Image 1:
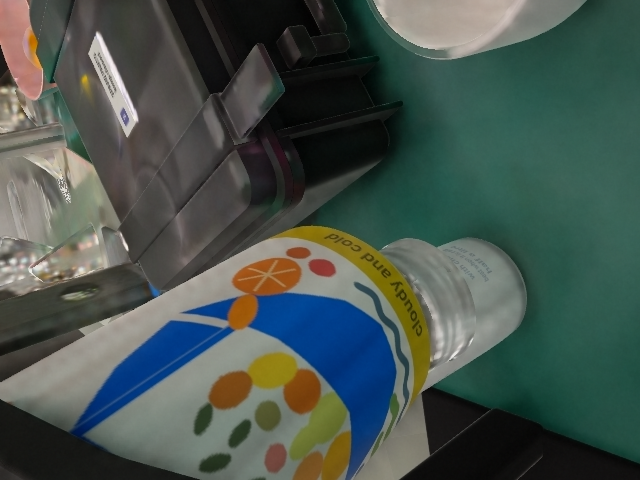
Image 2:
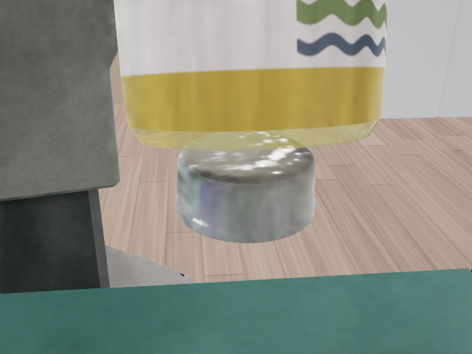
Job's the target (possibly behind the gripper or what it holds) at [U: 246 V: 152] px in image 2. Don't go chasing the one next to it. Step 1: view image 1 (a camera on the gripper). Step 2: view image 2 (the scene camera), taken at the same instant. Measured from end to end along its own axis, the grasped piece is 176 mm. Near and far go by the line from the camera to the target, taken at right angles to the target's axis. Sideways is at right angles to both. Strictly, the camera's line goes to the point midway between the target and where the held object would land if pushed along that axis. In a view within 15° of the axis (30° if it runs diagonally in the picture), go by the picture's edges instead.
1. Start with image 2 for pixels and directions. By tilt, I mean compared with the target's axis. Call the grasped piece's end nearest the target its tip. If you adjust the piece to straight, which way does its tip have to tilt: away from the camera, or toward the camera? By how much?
Away from the camera, 15 degrees
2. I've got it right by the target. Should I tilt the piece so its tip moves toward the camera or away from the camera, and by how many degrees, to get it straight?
Tip away from the camera, 15°
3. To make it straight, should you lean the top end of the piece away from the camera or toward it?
toward
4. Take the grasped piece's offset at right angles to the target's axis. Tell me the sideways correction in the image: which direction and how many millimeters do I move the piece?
Left, 2 mm
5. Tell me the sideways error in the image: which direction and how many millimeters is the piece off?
Right, 2 mm
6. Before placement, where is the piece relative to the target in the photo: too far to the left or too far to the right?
It's too far to the right.
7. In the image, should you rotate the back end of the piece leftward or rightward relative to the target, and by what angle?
Rightward, 3°
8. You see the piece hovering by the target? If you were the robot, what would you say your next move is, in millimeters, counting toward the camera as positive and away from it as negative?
-10 mm
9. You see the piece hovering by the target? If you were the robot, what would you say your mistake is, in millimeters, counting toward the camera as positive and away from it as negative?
+10 mm
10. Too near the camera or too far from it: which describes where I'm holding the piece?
Too near the camera.
